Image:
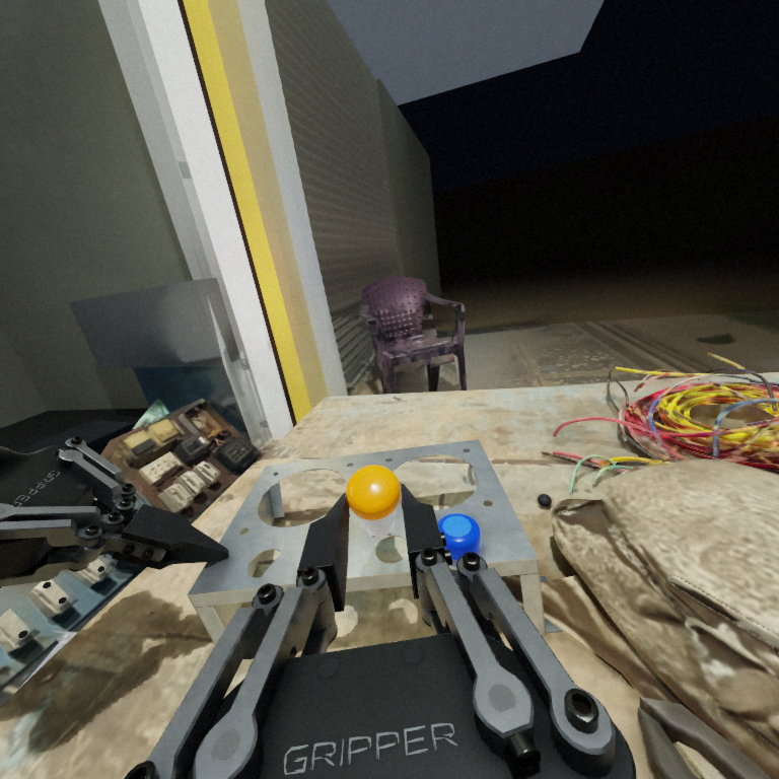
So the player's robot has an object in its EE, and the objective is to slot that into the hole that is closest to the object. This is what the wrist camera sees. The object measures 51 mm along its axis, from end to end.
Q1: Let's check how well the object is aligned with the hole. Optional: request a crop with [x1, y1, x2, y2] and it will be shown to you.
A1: [250, 420, 430, 600]
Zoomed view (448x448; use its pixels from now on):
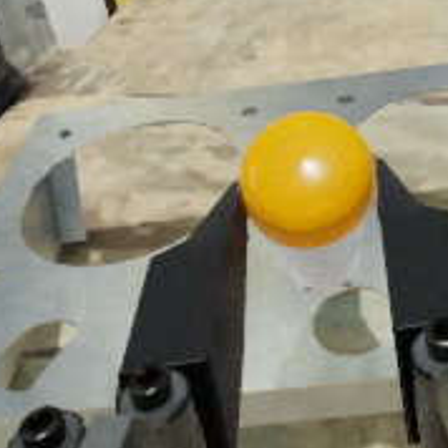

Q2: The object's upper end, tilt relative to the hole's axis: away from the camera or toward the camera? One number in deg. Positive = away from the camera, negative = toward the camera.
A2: -24

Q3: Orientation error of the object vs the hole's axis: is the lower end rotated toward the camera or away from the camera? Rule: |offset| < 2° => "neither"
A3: Away

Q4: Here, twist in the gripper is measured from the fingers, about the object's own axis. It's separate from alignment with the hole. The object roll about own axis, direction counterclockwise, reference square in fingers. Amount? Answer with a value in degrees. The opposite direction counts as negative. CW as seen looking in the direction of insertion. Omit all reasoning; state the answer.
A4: -2
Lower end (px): x=327, y=267
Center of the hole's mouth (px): x=354, y=319
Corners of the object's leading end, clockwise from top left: x=297, y=247, x=353, y=241, x=357, y=287, x=299, y=294
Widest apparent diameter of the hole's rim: 86 px
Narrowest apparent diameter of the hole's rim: 68 px
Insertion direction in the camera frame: [0.14, 0.92, 0.35]

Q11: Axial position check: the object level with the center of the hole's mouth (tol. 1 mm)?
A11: No
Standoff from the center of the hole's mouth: 18 mm
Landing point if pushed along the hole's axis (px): x=338, y=324
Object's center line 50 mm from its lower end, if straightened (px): x=292, y=90
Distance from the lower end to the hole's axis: 4 mm
